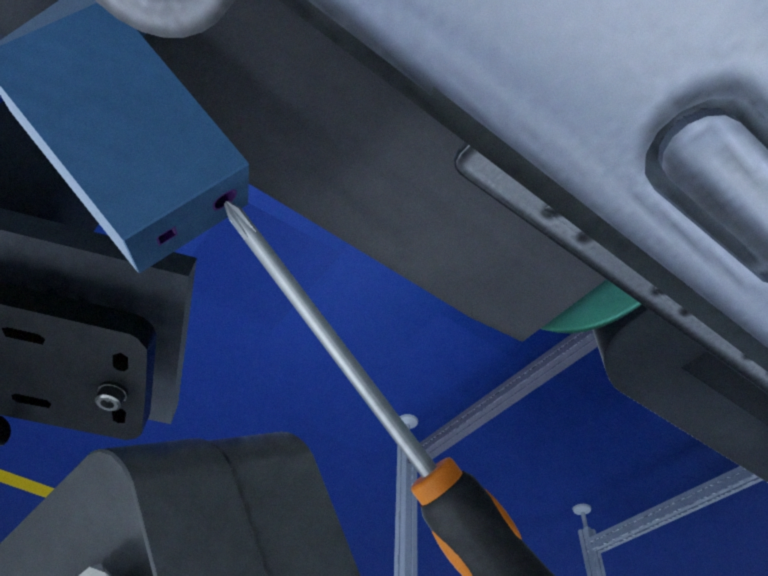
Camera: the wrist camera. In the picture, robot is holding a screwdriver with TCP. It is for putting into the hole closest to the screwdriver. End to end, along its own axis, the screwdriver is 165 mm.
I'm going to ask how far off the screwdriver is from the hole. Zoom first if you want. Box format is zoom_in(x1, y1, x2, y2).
zoom_in(190, 160, 300, 270)
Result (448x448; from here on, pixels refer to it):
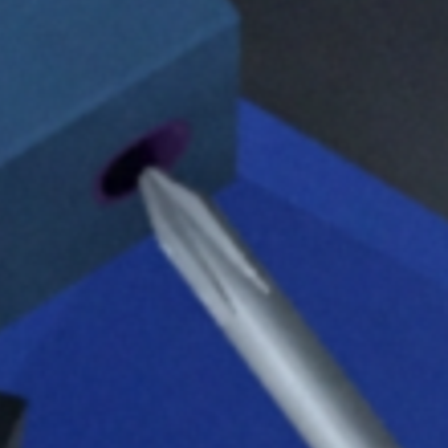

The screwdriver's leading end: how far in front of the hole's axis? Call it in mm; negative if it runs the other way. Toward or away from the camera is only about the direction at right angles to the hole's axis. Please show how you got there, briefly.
Leading end at (149, 173), hole at (141, 163)
Gap along the axis ≈ 1.0 mm
Pushed straight in, it lands at (138, 160)
Its miss has a component of 4.3 px toward the viewer
Scale that way ≈ 6.42 px/mm
Offset = 4.3 / 6.42 = 0.7 mm
Final answer: 0.7

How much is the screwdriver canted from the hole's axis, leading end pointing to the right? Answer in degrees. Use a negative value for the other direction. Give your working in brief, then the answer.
Leading end at (149, 173)
20 mm back along its center line: (344, 432)
If it were straight, that would be at (358, 426)
The difference has a component of 14.7 px to the left
At about 17.17 px/mm, that's 14.7 / 17.17 = 0.9 mm
Its back end leans asin(0.9 / 20) = 3° that way, so its leading end points to the right
Final answer: 3

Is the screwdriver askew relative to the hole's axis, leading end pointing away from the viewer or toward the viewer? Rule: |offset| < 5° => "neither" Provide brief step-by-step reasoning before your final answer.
If it were straight, the screwdriver would be seen about 69° from end-on
It's seen about 67° from end-on
Its back end leans 69 - 67 = 2° toward the viewer, so its leading end points away from the viewer
Final answer: neither
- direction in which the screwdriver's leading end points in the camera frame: [-0.61, -0.78, 0.15]
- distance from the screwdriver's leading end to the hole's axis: 0.7 mm
